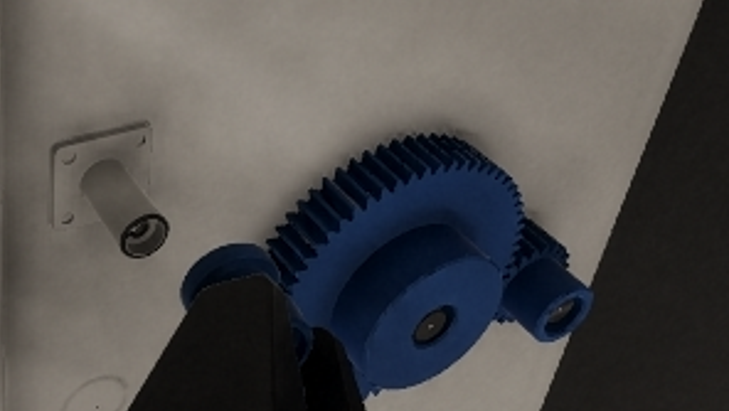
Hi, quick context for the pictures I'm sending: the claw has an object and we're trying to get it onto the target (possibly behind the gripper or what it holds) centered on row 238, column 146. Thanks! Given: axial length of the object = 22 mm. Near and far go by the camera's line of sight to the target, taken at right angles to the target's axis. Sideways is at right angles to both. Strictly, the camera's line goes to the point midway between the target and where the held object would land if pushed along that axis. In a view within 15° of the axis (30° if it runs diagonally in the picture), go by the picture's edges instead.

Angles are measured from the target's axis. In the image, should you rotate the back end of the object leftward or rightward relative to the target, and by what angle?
Rightward, 7°
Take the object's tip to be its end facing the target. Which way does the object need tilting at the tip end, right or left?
Left
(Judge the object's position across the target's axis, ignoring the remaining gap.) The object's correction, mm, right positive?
-5.6 mm
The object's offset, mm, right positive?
5.6 mm
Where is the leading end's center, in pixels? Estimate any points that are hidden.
[225, 278]
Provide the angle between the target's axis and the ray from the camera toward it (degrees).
49
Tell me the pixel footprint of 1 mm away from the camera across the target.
4.3
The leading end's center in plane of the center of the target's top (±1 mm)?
No
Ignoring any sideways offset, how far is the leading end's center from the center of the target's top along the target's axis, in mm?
13.7 mm
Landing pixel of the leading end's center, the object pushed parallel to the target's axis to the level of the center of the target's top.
[179, 221]
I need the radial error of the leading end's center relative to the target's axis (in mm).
5.9
